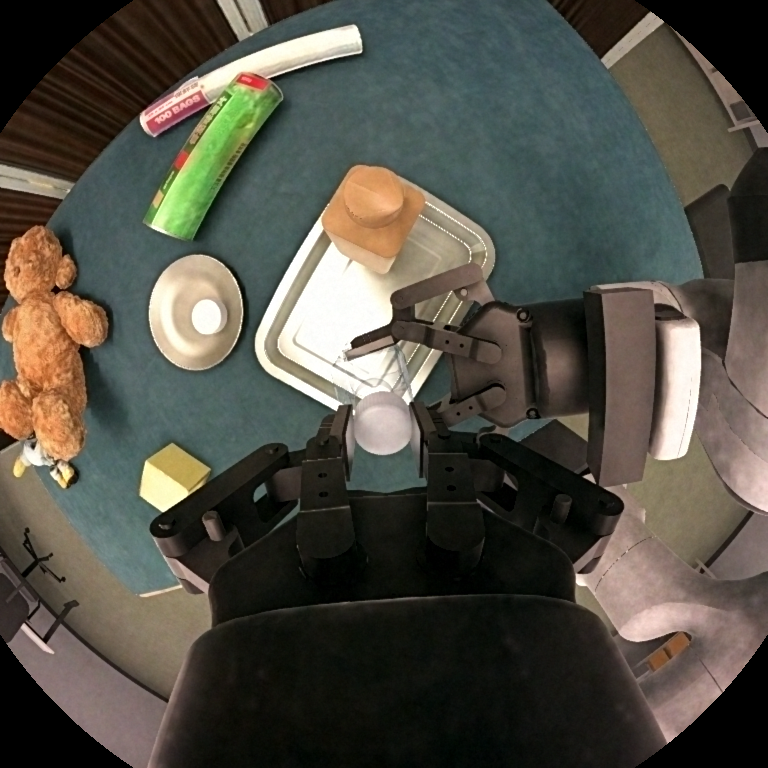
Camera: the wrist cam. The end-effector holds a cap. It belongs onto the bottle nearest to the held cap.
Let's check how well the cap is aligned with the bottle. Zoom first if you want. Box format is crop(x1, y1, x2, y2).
crop(320, 360, 430, 470)
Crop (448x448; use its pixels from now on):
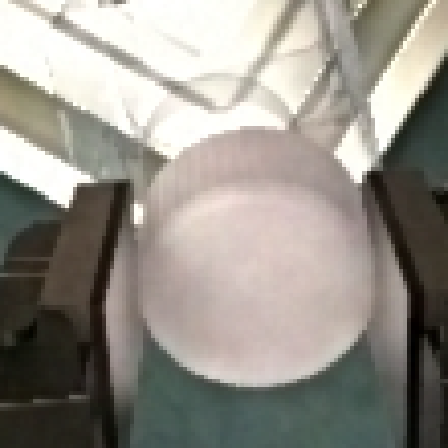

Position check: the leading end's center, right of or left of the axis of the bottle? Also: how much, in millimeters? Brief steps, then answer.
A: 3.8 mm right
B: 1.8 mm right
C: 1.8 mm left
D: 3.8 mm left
Leading end at [253, 228], bottle at [221, 147]
Gap along the axis ≈ 28.2 mm
Pushed straight on, it lands at [247, 161]
Its miss has a component of 25.7 px right
Scale that way ≈ 6.73 px/mm
Offset = 25.7 / 6.73 = 3.8 mm
So: A

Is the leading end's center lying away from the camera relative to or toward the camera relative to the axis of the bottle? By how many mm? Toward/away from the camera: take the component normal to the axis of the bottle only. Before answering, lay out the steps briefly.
Leading end at [253, 228], bottle at [221, 147]
Gap along the axis ≈ 28.2 mm
Pushed straight on, it lands at [247, 161]
Its miss has a component of 15.3 px away from the camera
Scale that way ≈ 6.41 px/mm
Offset = 15.3 / 6.41 = 2.4 mm
So: Away, 2.4 mm

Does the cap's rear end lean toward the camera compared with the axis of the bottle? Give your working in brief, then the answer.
If it were straight, the cap would be seen about 21° from end-on
It's seen about 29° from end-on
Its rear end leans 29 - 21 = 8° away from the camera, so its leading end points toward the camera
So: No
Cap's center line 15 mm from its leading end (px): [258, 290]
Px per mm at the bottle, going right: 6.7
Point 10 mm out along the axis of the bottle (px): [221, 168]
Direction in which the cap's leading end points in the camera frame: [-0.04, -0.40, 0.92]
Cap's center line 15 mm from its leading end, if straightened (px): [258, 273]
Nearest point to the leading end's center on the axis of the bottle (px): [222, 212]
